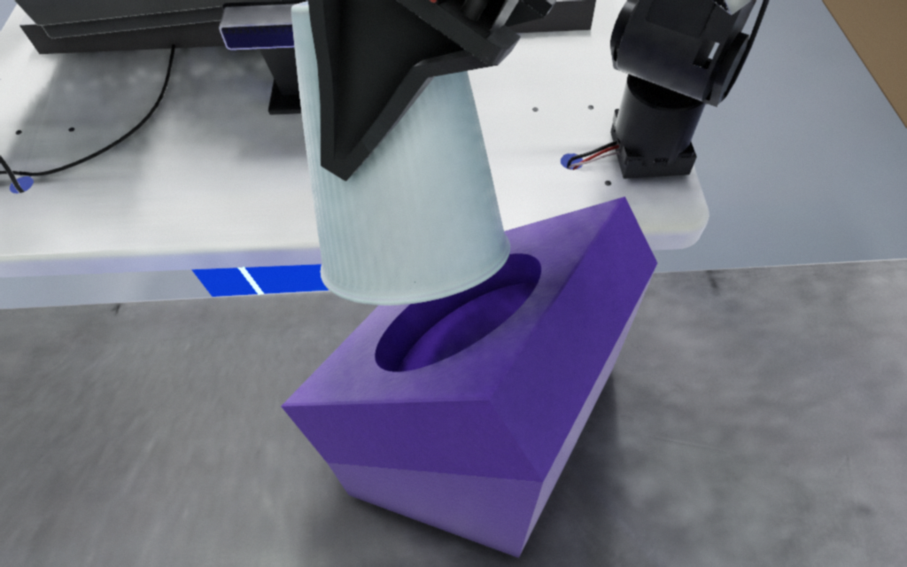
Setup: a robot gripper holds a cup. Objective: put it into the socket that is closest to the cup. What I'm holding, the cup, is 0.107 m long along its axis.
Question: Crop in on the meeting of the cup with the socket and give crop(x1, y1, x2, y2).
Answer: crop(270, 110, 670, 510)
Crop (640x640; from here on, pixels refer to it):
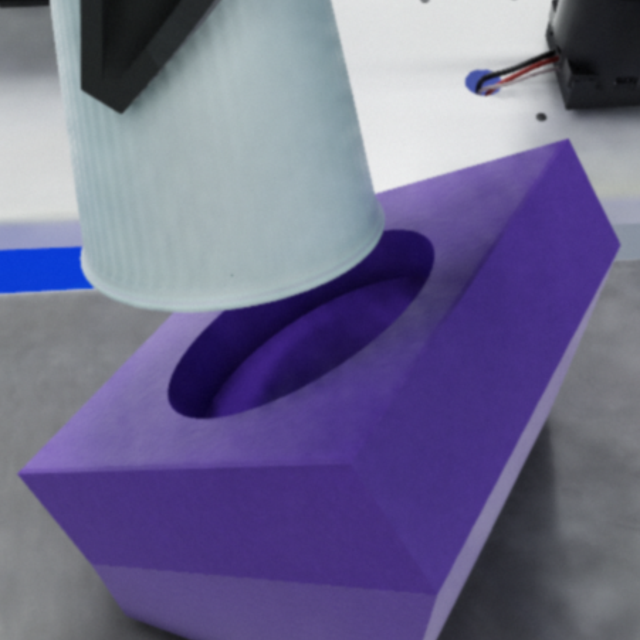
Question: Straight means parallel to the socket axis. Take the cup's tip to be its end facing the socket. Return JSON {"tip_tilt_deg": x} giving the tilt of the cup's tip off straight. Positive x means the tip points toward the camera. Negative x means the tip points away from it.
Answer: {"tip_tilt_deg": -12.6}
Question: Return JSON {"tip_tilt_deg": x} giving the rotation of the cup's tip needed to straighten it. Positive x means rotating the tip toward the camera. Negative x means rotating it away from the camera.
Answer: {"tip_tilt_deg": 12.6}
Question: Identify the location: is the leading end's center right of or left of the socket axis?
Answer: left
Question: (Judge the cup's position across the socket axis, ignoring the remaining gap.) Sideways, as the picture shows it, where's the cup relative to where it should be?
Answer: Too far left
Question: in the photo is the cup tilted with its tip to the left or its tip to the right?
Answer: left
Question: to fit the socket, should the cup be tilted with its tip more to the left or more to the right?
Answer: right
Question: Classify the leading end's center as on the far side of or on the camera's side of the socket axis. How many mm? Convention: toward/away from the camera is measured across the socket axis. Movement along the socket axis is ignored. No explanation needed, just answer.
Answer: camera's side, 6.9 mm
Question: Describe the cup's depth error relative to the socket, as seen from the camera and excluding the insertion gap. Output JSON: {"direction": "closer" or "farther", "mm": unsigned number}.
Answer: {"direction": "closer", "mm": 6.9}
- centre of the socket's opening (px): (297, 316)
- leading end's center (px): (233, 235)
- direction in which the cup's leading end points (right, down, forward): [0.13, 0.87, 0.48]
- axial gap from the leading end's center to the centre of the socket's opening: 33.1 mm
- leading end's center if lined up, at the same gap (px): (238, 224)
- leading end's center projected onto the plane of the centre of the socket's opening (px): (294, 328)
